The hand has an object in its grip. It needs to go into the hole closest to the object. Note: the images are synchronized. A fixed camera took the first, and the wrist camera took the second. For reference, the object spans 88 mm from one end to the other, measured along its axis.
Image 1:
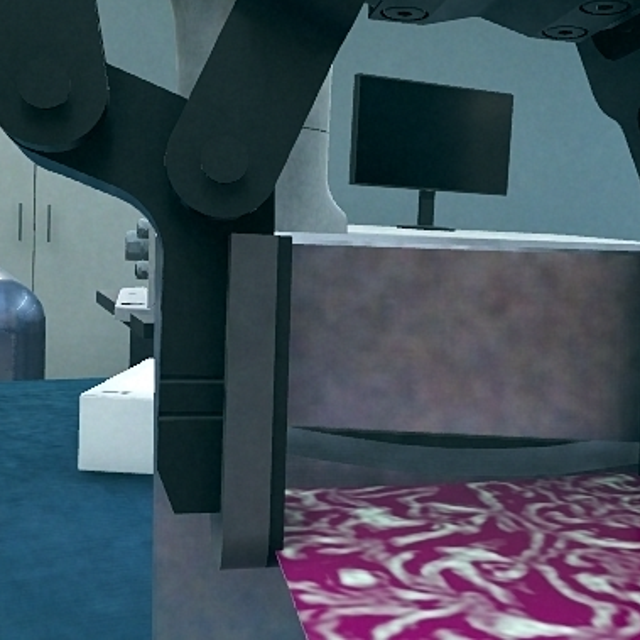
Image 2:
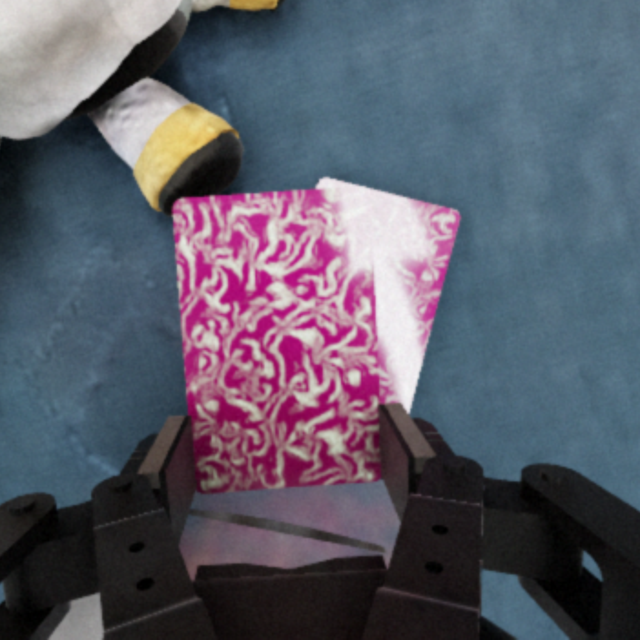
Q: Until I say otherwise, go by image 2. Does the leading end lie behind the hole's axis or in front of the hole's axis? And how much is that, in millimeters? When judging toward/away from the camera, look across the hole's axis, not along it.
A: behind, 0.8 mm
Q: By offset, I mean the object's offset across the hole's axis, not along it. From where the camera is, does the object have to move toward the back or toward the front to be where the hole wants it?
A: front
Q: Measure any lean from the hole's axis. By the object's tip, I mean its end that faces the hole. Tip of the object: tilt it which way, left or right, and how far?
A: 15.3° to the left
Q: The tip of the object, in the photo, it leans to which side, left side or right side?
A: right
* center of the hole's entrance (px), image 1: (449, 454)
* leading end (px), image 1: (455, 482)
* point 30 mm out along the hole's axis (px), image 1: (459, 517)
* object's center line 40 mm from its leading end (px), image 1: (575, 597)
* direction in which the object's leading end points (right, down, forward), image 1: [-0.27, -0.11, 0.96]
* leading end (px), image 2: (289, 487)
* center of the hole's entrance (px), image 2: (282, 527)
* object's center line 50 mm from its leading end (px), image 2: (278, 322)
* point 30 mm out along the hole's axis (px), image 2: (302, 432)
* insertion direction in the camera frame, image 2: [-0.20, 0.98, 0.08]
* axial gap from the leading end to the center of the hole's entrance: 12.2 mm
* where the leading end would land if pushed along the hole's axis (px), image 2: (281, 525)
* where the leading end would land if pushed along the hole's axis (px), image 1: (451, 459)
